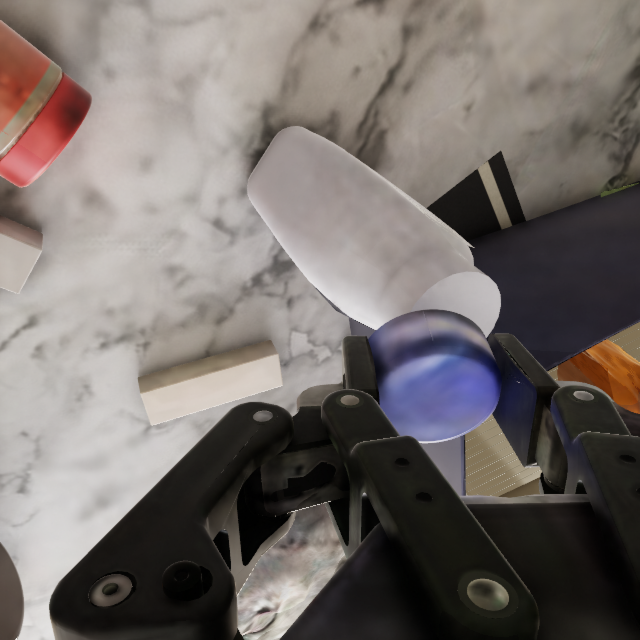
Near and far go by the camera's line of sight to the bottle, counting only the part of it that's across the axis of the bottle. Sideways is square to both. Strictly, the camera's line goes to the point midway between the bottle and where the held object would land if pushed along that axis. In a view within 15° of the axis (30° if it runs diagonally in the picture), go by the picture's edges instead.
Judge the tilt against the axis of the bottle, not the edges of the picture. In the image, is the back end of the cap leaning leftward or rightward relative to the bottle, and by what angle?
Leftward, 19°
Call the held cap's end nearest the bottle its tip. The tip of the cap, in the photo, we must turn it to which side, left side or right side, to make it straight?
left
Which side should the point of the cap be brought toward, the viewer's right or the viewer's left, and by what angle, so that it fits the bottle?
The viewer's left, 19°
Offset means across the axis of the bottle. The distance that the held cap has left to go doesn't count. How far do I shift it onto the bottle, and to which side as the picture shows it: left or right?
15 mm to the right
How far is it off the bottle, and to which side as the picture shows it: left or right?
15 mm to the left
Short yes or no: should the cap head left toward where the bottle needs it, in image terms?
No
